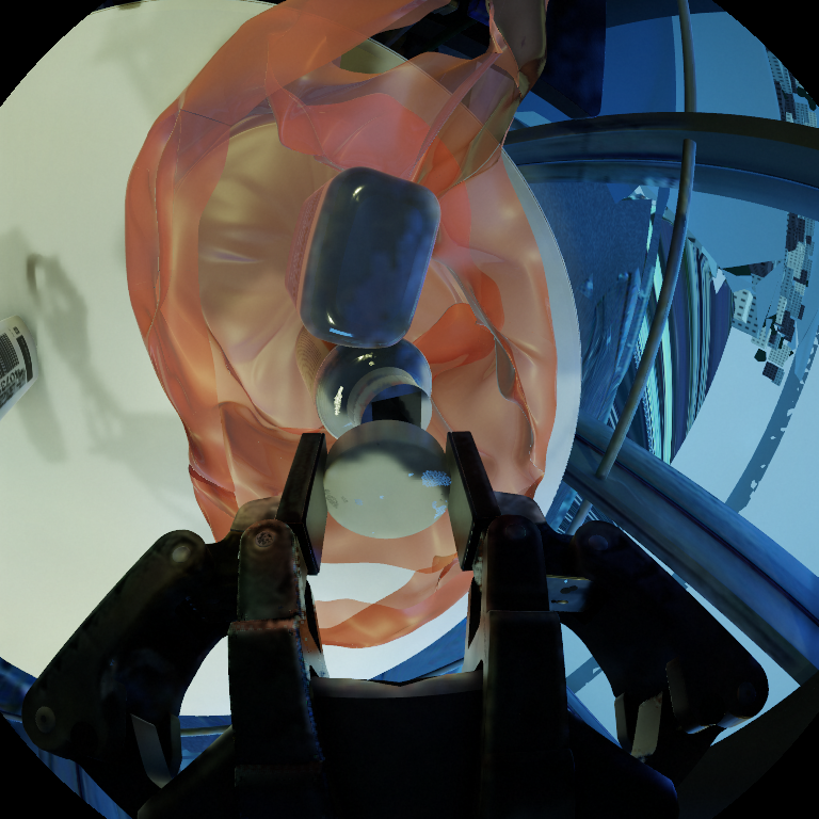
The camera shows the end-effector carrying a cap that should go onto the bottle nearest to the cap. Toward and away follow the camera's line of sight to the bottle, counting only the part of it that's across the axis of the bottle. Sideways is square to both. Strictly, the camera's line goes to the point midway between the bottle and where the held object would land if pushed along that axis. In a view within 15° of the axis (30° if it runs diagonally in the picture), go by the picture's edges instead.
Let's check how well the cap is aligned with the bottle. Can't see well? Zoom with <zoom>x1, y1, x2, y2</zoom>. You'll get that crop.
<zoom>170, 320, 440, 590</zoom>
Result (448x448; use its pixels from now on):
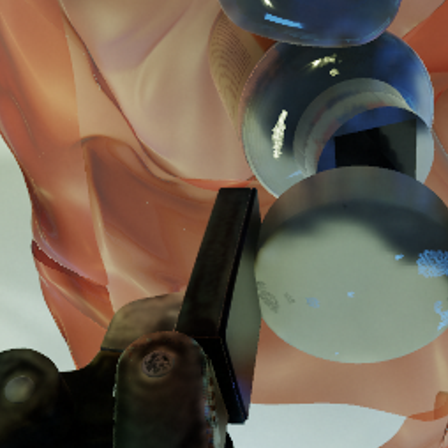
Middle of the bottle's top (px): [377, 165]
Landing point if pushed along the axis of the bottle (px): [312, 180]
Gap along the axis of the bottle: 28.5 mm

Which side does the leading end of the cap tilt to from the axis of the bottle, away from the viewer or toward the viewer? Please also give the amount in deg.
12 degrees away

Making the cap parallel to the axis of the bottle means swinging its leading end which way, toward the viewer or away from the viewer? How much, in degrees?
12 degrees toward
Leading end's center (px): [358, 254]

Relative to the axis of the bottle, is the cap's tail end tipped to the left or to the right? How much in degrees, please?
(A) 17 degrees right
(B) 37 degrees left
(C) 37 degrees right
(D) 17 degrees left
D
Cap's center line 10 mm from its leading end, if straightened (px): [379, 287]

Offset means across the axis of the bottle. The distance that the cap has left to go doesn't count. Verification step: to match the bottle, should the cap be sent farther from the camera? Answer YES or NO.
YES

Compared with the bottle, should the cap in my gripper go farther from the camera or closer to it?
It should go farther from the camera.

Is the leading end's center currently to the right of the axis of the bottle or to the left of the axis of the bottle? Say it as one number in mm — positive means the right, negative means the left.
-14.5

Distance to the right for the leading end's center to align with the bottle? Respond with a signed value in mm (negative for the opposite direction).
14.5
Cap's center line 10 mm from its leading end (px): [359, 288]
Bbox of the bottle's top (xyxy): [315, 106, 434, 219]
